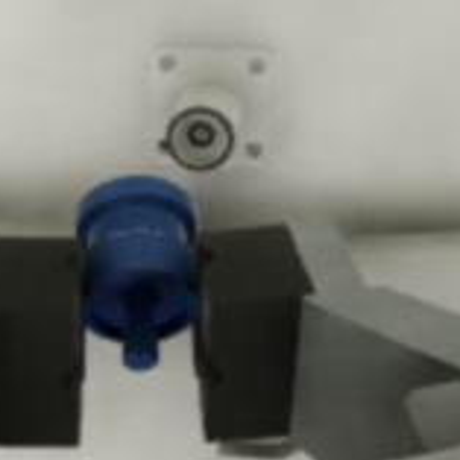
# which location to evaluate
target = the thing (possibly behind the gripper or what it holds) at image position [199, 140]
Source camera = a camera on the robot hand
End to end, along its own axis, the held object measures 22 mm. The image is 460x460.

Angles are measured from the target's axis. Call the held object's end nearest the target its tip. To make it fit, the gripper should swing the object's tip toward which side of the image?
Right
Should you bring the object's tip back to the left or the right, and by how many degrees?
The right, 18°
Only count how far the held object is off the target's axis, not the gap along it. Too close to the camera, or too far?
Too far.
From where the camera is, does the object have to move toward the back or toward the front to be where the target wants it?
front
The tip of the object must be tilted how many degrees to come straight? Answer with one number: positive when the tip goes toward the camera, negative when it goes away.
-17°
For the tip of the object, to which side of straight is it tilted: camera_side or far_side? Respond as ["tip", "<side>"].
["tip", "camera_side"]
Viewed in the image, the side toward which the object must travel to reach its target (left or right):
Right
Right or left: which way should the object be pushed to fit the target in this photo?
It should be pushed to the right.
